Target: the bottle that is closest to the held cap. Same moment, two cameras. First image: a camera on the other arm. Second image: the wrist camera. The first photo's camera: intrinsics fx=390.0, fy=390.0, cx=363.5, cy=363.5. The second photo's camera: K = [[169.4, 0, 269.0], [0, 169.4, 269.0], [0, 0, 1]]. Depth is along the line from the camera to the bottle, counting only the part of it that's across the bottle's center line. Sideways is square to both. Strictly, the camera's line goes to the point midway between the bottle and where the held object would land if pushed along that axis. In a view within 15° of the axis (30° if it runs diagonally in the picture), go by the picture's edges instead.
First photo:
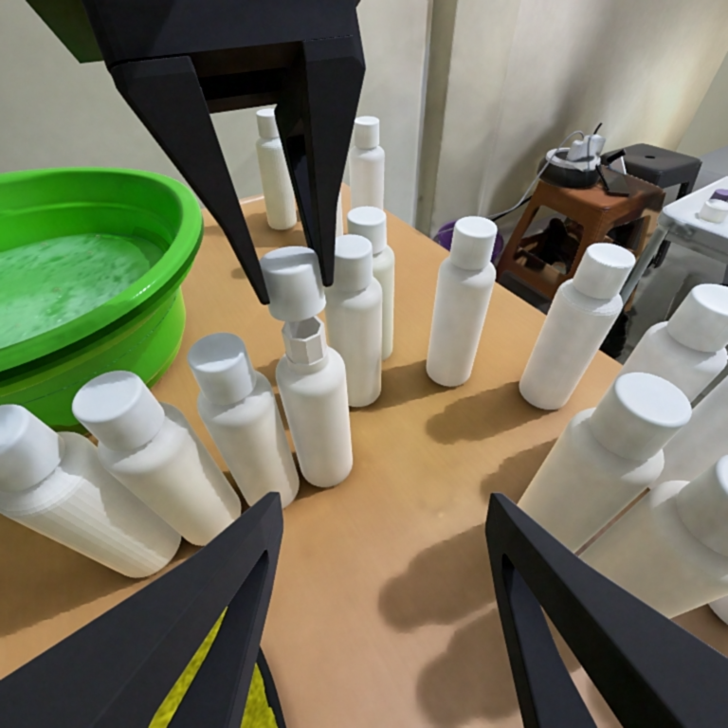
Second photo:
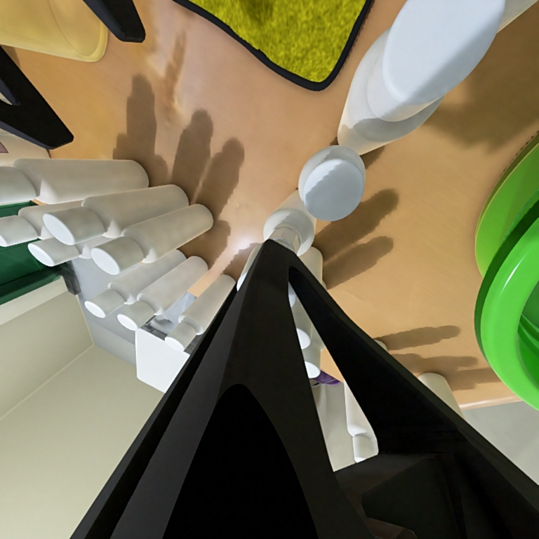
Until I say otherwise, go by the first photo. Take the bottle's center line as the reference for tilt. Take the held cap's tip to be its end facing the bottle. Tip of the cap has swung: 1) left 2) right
2
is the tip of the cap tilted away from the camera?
no
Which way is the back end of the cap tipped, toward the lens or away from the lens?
Away from the lens
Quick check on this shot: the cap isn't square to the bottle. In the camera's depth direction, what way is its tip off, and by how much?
Toward the camera, 7.0°
